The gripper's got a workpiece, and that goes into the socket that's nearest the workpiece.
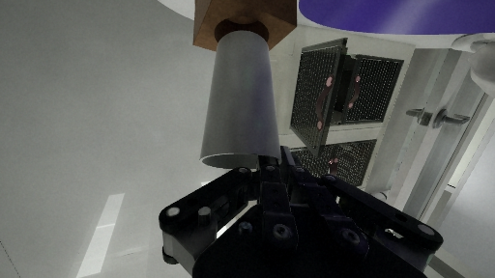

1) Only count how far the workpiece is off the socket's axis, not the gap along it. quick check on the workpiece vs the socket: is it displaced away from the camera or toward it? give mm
toward the camera, 7.2 mm

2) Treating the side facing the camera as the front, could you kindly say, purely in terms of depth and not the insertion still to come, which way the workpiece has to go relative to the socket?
Toward the back

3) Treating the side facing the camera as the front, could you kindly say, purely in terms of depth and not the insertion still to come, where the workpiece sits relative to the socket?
In front of it

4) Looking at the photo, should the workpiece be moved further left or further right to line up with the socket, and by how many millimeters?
Further left, 1.6 mm

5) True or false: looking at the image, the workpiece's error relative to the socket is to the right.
True

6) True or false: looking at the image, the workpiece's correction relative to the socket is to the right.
False

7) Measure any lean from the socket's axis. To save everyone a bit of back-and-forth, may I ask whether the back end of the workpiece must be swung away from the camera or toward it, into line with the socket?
Away

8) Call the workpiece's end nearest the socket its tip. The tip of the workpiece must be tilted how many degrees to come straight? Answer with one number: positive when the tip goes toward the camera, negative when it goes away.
+12°

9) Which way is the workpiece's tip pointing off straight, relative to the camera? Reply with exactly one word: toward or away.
away
